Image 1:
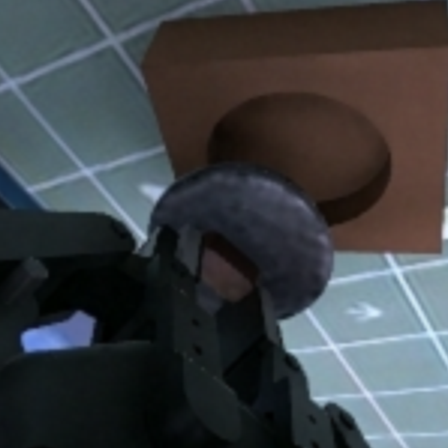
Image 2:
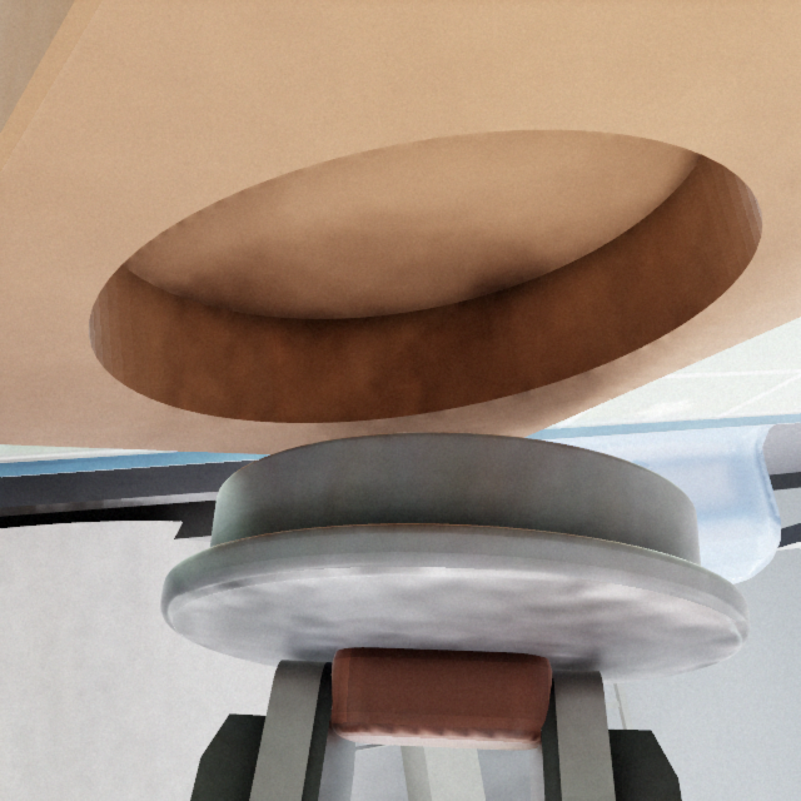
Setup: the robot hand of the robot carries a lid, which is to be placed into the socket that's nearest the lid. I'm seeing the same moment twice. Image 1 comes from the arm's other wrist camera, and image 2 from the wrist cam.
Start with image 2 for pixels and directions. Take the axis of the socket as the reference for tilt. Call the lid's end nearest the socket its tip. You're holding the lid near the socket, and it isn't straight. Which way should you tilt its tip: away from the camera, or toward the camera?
toward
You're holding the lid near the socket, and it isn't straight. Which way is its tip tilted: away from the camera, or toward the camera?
away
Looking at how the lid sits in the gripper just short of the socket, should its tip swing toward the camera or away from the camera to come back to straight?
Its tip should swing 8° toward the camera.
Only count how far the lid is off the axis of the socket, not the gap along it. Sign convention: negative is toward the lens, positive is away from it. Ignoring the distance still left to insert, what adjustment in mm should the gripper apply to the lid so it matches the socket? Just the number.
-22
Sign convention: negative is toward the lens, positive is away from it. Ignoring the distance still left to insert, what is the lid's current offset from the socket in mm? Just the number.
22
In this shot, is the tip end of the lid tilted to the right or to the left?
It's tilted to the right.
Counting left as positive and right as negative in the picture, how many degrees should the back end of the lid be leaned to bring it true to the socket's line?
-11°
